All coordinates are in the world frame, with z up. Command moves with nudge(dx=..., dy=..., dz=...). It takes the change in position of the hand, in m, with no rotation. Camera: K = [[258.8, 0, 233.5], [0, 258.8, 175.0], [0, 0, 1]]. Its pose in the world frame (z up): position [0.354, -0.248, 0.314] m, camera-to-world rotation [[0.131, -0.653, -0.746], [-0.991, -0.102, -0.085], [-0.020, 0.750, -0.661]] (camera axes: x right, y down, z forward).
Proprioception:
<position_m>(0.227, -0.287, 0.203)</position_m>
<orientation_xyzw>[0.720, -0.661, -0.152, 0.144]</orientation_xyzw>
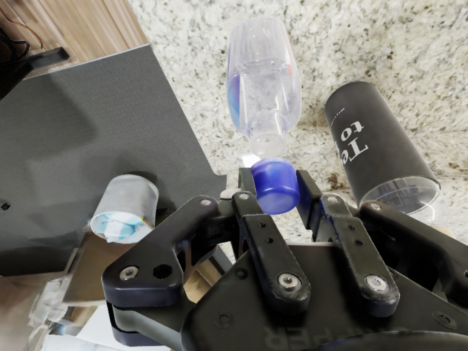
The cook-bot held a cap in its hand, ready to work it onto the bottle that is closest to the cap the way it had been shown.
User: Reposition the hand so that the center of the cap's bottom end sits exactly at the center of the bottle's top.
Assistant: nudge(dx=0.002, dy=0.000, dz=-0.025)
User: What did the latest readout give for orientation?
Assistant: [0.720, -0.661, -0.152, 0.144]
